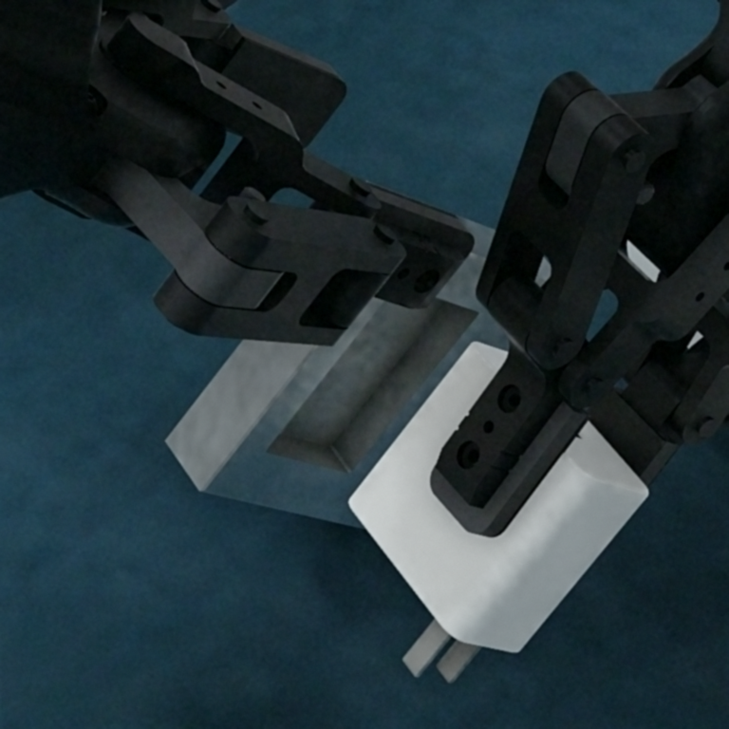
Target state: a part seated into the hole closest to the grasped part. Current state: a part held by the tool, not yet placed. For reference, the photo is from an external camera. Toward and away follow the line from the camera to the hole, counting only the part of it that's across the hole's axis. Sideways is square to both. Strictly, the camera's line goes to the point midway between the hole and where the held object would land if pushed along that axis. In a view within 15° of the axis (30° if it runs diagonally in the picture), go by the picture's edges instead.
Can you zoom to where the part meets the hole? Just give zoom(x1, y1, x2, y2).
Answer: zoom(200, 170, 630, 600)
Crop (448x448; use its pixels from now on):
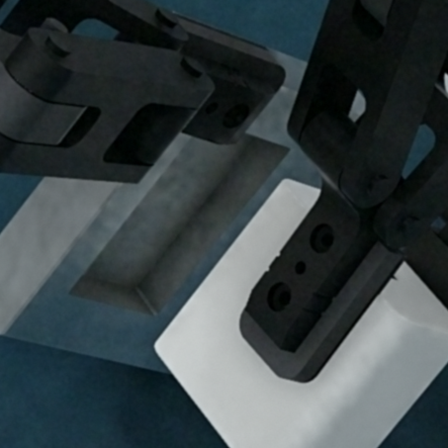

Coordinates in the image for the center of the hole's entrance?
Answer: (180, 221)

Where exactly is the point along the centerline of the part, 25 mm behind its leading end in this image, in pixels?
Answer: (307, 340)

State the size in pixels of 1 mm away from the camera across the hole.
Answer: 2.5

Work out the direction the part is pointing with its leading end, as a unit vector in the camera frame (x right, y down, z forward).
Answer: [-0.51, -0.62, 0.60]

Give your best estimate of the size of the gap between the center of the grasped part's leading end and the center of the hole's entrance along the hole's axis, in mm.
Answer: 19.2 mm

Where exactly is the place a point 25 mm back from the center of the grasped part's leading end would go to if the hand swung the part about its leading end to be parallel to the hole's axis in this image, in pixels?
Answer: (306, 342)

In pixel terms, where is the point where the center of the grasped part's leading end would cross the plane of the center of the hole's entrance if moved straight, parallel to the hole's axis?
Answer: (206, 215)

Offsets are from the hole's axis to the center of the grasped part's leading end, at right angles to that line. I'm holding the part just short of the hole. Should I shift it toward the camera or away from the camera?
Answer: I should shift it toward the camera.

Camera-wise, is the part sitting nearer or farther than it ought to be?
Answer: farther

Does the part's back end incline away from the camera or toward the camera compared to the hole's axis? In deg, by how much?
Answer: Toward, 1°

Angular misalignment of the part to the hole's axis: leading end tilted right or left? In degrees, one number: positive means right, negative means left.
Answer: -1

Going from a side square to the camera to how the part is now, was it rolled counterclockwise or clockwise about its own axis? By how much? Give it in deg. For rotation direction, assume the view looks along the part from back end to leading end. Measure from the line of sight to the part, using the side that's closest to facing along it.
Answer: Counterclockwise, 21°
